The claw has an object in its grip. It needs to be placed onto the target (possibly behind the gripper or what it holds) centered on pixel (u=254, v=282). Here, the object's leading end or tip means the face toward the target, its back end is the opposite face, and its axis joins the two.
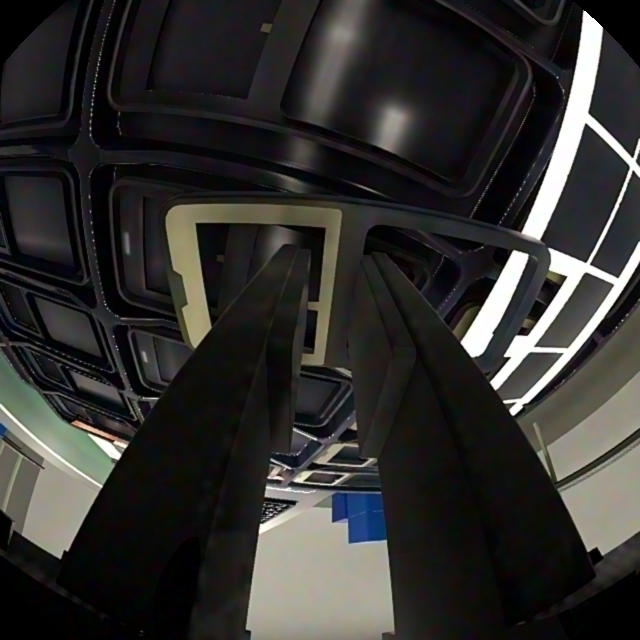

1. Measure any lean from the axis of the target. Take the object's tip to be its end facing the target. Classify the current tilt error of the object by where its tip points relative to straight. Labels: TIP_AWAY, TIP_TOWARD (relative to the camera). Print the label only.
TIP_AWAY
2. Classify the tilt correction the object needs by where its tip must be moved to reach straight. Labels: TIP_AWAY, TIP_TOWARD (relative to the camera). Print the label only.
TIP_TOWARD
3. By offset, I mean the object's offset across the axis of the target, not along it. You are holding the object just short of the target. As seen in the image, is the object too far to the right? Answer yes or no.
Yes
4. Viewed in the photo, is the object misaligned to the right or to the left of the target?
Right
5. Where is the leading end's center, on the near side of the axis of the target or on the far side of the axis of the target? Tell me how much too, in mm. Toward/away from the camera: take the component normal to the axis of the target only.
8.1 mm to the near side
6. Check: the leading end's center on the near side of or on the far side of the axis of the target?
near side
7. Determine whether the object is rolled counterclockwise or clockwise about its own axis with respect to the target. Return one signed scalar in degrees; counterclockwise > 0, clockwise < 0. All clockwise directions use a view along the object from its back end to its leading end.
14.6
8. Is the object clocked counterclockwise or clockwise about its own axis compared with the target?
counterclockwise
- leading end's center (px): (363, 291)
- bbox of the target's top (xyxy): [106, 176, 442, 365]
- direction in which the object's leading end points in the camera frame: [0.03, -0.61, 0.79]
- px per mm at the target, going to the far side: 2.6
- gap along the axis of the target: 10.9 mm
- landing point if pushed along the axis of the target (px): (359, 269)
